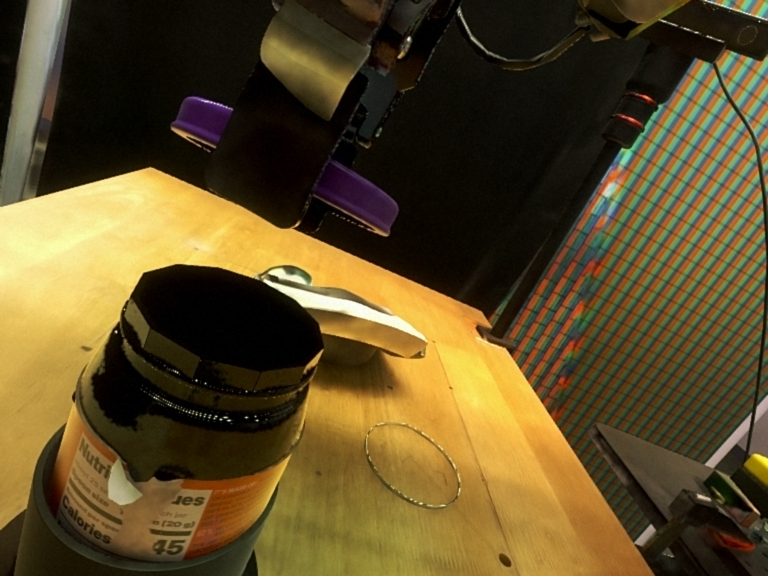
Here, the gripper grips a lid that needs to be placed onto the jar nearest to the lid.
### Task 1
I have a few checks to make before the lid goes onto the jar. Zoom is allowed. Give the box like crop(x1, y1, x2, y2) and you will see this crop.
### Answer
crop(90, 50, 500, 460)
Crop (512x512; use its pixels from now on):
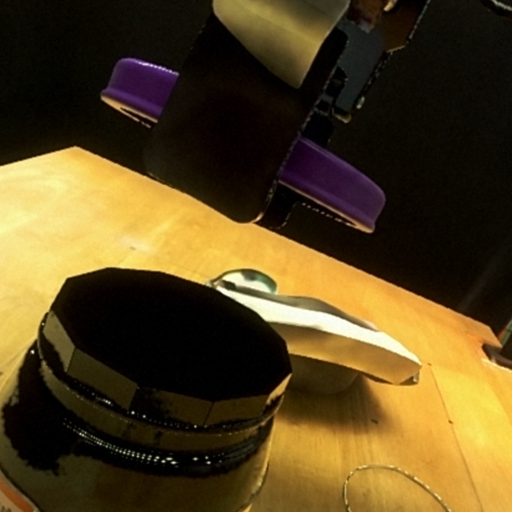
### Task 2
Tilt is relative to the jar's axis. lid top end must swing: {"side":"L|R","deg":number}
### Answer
{"side":"L","deg":3}
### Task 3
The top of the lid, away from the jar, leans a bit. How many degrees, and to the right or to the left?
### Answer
3° to the right
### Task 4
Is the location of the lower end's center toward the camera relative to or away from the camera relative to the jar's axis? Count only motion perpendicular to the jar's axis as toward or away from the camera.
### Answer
away
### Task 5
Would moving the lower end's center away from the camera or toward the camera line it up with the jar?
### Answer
toward
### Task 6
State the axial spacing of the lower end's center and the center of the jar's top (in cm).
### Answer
4.21
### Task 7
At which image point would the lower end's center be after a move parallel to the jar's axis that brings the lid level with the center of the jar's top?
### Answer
(186, 321)
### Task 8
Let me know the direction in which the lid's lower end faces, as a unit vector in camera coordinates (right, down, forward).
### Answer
[-0.43, 0.90, 0.07]
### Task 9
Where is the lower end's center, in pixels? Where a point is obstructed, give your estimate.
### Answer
(245, 171)
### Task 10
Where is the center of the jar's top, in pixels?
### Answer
(183, 325)
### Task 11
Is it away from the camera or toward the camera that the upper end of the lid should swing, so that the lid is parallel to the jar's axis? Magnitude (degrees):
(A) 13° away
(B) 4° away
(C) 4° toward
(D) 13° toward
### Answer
D
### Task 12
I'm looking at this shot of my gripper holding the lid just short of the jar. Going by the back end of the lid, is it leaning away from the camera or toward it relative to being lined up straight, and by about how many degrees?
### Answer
Away from the camera, 13°
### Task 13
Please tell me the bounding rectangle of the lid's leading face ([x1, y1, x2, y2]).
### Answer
[98, 97, 372, 233]
